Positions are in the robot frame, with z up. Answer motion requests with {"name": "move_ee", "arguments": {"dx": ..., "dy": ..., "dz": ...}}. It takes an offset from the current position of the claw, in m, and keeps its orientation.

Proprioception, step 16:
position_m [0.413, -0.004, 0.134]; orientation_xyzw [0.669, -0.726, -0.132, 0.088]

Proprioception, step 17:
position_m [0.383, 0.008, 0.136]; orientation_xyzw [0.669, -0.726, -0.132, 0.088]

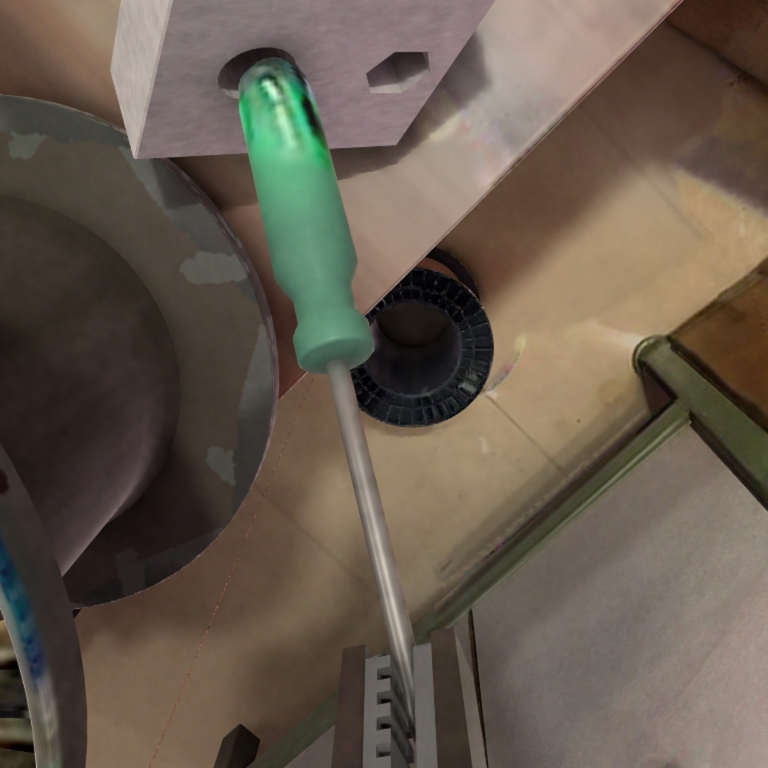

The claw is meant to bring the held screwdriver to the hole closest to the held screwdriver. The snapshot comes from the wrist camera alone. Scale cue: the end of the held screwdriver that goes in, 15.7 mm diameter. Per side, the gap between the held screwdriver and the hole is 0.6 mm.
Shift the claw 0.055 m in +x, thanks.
{"name": "move_ee", "arguments": {"dx": 0.055, "dy": 0.000, "dz": 0.000}}
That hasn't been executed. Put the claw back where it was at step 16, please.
{"name": "move_ee", "arguments": {"dx": 0.030, "dy": -0.012, "dz": -0.002}}
